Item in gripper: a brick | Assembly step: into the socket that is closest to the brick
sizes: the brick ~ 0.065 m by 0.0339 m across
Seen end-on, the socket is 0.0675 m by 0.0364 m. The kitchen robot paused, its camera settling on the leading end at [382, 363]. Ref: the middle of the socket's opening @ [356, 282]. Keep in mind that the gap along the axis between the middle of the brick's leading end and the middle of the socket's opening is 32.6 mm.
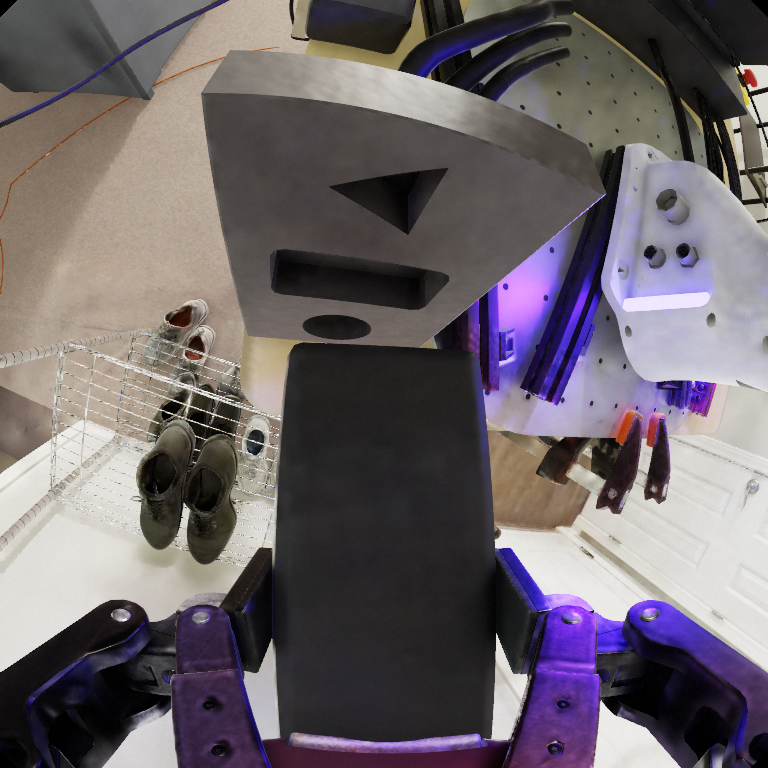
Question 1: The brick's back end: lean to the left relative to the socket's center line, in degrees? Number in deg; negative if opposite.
-1

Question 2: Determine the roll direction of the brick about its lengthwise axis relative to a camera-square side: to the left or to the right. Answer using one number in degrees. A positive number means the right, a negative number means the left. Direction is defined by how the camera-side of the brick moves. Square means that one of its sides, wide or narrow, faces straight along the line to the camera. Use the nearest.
6

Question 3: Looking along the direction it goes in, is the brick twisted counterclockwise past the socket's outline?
Yes.

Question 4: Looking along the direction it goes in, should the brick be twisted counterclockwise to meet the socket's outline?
No.

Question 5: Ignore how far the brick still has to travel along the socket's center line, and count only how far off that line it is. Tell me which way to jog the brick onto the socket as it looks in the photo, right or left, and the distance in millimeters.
Left, 11.1 millimeters

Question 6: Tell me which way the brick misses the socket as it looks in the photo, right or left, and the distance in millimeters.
Right, 11.1 millimeters

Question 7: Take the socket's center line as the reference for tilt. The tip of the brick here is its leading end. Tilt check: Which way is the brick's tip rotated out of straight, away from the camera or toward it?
The tip is rotated 11° away from the camera.
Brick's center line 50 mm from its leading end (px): [382, 504]
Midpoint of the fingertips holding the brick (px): [384, 572]
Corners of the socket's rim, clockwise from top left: [269, 247], [454, 275], [420, 311], [271, 293]
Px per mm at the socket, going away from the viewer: 1.2
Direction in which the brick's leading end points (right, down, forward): [0.00, -0.92, 0.40]
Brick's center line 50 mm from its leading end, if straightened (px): [379, 503]
